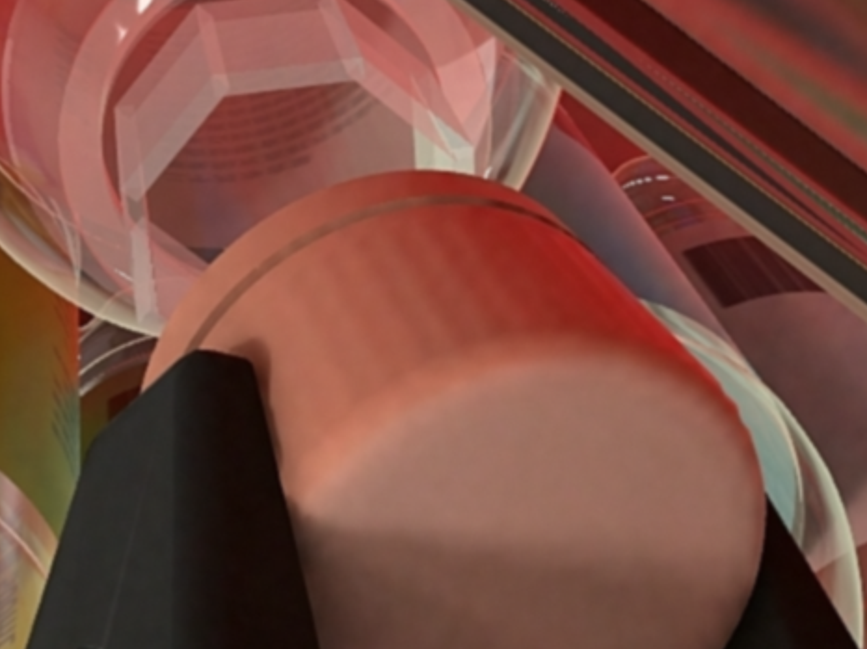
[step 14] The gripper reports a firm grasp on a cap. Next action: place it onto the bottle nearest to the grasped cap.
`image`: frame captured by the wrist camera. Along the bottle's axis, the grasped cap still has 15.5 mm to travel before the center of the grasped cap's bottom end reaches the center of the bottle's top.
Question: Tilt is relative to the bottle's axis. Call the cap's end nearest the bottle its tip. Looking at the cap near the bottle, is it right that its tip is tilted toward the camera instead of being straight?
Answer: Yes

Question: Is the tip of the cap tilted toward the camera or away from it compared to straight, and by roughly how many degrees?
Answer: Toward the camera, 8°

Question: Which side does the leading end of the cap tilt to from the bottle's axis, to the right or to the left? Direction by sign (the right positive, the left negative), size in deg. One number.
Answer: -11

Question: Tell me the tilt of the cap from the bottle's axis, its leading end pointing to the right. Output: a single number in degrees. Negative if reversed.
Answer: -11

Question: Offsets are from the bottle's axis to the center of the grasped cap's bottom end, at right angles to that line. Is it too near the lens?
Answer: No
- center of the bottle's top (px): (302, 236)
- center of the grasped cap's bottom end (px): (380, 405)
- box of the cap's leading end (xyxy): [135, 170, 611, 611]
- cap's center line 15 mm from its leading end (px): (479, 543)
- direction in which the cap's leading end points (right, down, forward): [-0.28, -0.51, 0.81]
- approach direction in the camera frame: [-0.07, -0.47, 0.88]
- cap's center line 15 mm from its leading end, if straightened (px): (420, 531)
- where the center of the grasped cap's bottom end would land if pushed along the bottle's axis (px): (347, 302)
